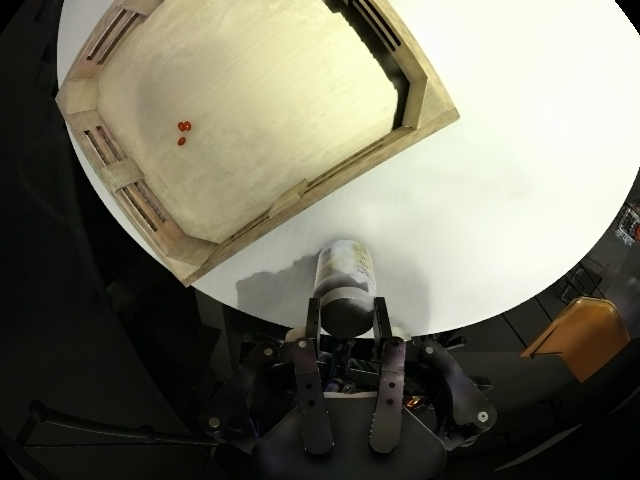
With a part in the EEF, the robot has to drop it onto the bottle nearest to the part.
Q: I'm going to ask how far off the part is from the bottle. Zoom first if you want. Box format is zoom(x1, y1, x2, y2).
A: zoom(290, 250, 410, 370)
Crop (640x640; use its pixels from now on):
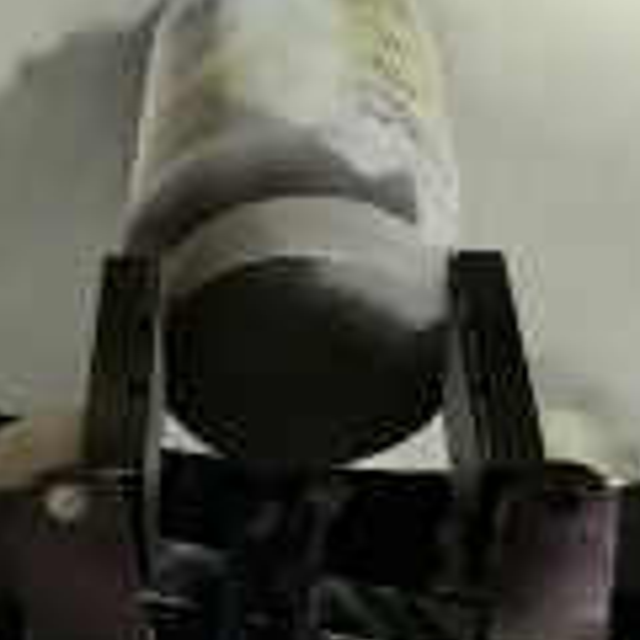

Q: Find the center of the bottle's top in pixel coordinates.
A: [294, 397]

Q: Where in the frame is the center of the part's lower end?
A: [304, 311]

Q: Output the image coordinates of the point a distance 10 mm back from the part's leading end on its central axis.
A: [306, 364]

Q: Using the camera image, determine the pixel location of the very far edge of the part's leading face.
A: [305, 413]

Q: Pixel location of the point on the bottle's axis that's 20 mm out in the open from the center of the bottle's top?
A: [294, 501]

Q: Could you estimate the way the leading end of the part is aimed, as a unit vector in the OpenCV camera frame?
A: [0.06, -0.47, 0.88]

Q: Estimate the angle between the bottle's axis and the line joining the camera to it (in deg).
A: 46.2°

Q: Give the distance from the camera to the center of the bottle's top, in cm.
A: 20.7 cm

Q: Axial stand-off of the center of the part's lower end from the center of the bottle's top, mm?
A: 5.3 mm

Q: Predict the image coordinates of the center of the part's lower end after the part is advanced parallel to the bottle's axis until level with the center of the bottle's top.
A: [304, 285]

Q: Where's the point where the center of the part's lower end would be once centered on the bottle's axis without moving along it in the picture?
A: [294, 423]

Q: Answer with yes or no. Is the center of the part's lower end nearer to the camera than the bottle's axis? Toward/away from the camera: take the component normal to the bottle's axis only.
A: yes

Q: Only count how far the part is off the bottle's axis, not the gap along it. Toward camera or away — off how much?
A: 22.1 mm toward the camera.

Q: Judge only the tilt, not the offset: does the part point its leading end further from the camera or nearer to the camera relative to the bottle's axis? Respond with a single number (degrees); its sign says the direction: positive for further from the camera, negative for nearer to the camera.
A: -0.1
